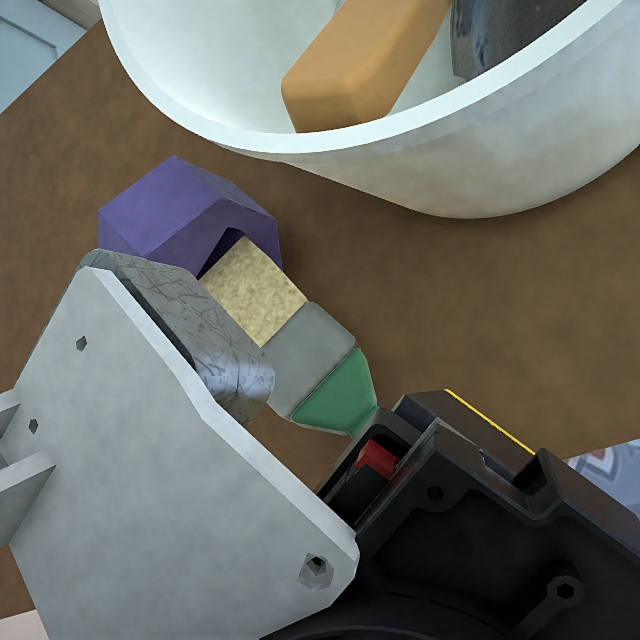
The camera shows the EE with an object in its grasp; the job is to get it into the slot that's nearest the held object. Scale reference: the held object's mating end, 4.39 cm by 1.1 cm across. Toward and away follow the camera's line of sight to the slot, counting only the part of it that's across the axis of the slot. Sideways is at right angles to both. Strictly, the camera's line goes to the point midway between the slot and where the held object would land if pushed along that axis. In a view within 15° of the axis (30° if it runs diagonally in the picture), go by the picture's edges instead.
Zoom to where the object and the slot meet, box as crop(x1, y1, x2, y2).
crop(120, 190, 400, 470)
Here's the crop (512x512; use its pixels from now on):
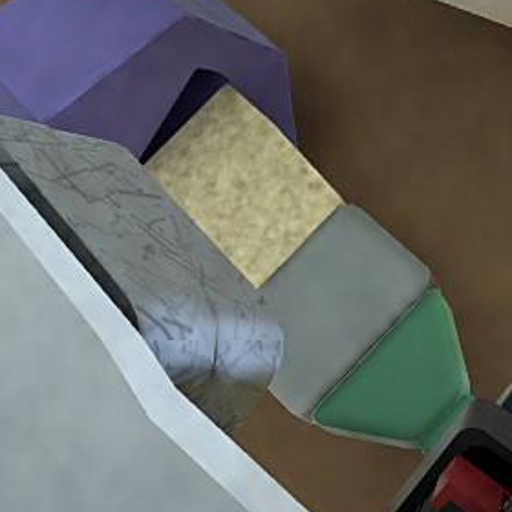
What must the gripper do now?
Roll the object 21° counterclockwise, as seen from its tail end. Then slide it straight in.
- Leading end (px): [164, 153]
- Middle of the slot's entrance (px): [164, 152]
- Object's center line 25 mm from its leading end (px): [230, 215]
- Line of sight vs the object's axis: 53°
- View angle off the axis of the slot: 52°
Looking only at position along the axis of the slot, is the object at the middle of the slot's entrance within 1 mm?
Yes
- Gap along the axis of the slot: 0.5 mm
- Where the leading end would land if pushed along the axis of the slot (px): [163, 151]
